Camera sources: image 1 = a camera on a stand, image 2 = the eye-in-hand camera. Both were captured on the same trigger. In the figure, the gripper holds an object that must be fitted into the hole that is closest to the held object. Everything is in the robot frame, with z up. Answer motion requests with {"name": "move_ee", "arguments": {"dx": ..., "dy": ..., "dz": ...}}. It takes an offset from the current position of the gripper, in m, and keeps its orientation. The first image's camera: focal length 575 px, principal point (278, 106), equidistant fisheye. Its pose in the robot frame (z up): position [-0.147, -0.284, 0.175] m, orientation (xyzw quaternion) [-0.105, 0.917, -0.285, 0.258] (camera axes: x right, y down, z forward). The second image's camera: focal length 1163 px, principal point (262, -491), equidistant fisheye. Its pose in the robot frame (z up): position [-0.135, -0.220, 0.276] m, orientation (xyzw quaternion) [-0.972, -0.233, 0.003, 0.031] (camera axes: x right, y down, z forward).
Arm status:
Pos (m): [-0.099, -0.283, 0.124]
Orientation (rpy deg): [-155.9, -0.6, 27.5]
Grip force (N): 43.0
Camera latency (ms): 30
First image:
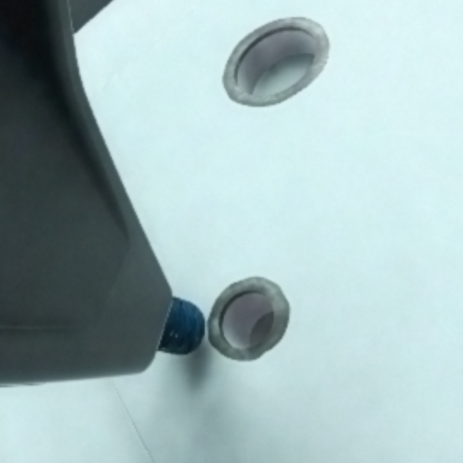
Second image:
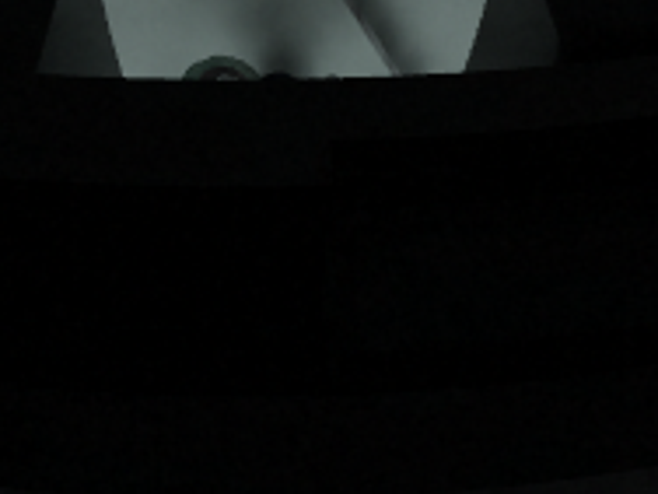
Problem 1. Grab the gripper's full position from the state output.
[-0.099, -0.283, 0.124]

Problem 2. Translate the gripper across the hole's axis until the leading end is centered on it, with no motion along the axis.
{"name": "move_ee", "arguments": {"dx": -0.007, "dy": -0.005, "dz": 0.000}}

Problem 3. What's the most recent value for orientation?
[-155.9, -0.6, 27.5]
